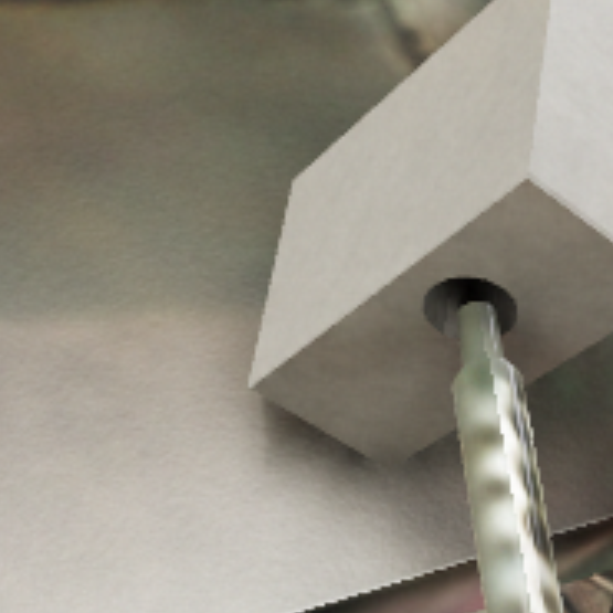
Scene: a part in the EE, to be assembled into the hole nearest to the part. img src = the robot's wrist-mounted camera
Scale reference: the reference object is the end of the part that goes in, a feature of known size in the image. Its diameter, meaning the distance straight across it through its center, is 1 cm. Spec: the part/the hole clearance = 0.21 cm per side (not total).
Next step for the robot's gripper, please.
Tilt the part's back end 13 deg left and 3 deg away from the camera, pivoting on its leading end. Then slide it straight in.
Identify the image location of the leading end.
x=475, y=315
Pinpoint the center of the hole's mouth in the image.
x=470, y=310
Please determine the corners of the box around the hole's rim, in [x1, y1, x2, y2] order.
[422, 276, 518, 341]
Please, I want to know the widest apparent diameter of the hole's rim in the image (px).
97 px
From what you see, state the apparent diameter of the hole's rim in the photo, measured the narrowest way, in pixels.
64 px
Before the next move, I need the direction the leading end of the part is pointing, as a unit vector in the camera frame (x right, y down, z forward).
[-0.09, -0.87, 0.48]
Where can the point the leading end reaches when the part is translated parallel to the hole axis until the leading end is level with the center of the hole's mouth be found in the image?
x=476, y=310
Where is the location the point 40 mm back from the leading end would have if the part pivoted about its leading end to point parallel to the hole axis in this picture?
x=443, y=543
